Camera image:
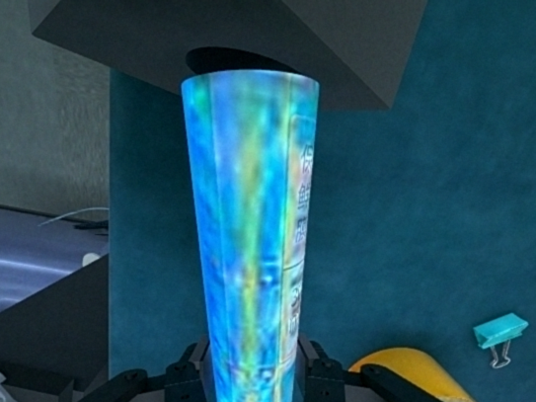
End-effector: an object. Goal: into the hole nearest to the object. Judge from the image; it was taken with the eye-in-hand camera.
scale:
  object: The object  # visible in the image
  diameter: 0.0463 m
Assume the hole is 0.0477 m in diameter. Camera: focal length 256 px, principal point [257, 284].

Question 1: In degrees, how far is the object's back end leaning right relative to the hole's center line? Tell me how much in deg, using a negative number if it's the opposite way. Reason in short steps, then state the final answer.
Leading end at [250, 87]
50 mm back along its center line: [252, 230]
If it were straight, that would be at [228, 230]
The difference has a component of 23.6 px right
At about 2.36 px/mm, that's 23.6 / 2.36 = 10.0 mm
Its back end leans asin(10.0 / 50) = 12° that way, so its leading end points left
So: +12

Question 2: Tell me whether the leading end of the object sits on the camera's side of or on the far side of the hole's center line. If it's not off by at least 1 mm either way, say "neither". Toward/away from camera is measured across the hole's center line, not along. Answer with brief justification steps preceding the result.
Leading end at [250, 87], hole at [251, 80]
Gap along the axis ≈ 4.4 mm
Pushed straight in, it lands at [253, 71]
Its miss has a component of 8.8 px towards the camera
Scale that way ≈ 0.97 px/mm
Offset = 8.8 / 0.97 = 9.1 mm
So: camera's side

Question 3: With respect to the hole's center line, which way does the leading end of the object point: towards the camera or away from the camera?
towards

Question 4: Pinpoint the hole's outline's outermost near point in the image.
[255, 53]

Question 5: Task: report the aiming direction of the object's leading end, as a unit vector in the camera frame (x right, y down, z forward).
[0.00, -0.89, -0.46]

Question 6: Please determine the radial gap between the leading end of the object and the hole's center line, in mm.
9.1
